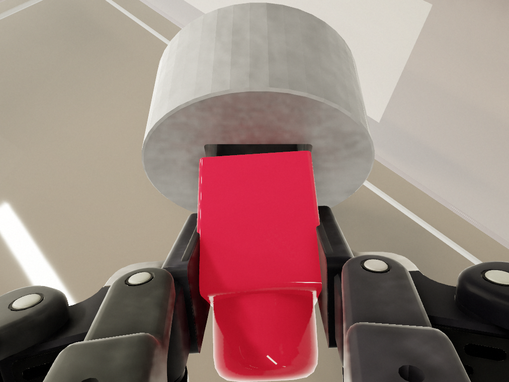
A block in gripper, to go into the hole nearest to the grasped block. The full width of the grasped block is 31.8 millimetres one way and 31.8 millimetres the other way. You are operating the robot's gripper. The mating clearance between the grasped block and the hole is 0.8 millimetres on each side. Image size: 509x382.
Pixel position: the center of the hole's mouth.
(257, 174)
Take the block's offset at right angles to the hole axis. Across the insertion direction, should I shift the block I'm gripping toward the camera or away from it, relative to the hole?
I should shift it away from the camera.
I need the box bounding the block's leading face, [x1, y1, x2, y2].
[198, 149, 311, 203]
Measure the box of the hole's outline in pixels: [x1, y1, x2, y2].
[203, 143, 313, 198]
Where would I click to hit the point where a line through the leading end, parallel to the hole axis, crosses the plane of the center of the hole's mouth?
(257, 164)
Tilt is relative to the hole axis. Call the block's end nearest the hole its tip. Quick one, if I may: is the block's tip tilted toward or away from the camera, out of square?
Toward
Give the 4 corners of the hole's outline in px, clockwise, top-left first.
(203, 144), (313, 143), (300, 198), (213, 198)
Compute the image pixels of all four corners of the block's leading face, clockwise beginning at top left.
(198, 157), (311, 149), (304, 197), (216, 203)
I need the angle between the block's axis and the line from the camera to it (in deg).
62
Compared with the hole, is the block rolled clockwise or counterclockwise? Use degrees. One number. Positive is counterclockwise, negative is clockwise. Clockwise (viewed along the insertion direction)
4
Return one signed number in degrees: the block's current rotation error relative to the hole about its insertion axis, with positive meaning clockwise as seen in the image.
-4
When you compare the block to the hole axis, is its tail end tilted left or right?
right
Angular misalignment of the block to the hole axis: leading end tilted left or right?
left
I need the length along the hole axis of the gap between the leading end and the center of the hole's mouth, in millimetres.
6.1
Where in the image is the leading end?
(257, 179)
